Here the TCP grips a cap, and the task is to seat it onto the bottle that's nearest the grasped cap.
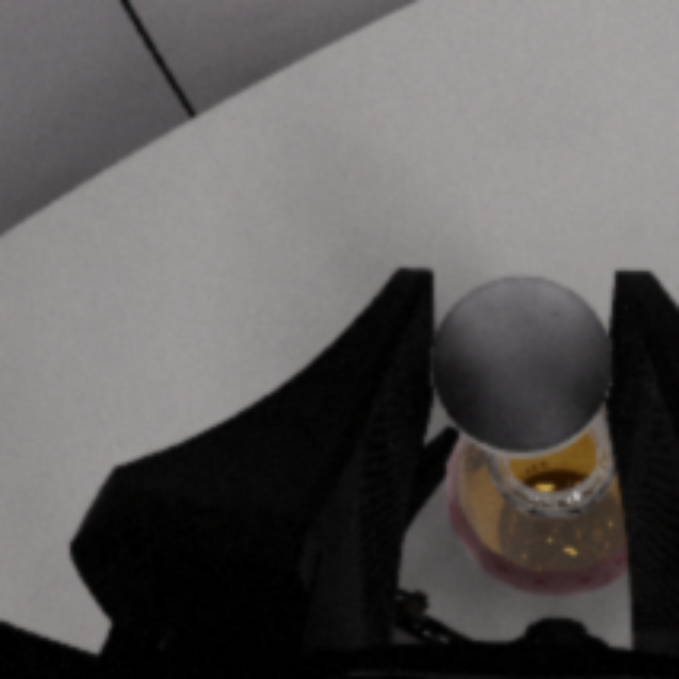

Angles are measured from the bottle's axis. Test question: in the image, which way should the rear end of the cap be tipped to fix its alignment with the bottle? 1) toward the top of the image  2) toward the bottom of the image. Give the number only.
1
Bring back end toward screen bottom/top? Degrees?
Toward screen top, 7°
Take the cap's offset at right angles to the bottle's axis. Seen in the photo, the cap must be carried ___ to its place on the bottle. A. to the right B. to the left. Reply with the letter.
A
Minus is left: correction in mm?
4.4 mm
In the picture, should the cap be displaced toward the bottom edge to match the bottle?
Yes
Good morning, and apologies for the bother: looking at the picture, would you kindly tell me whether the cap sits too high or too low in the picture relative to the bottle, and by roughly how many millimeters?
Too high, by 6.0 mm
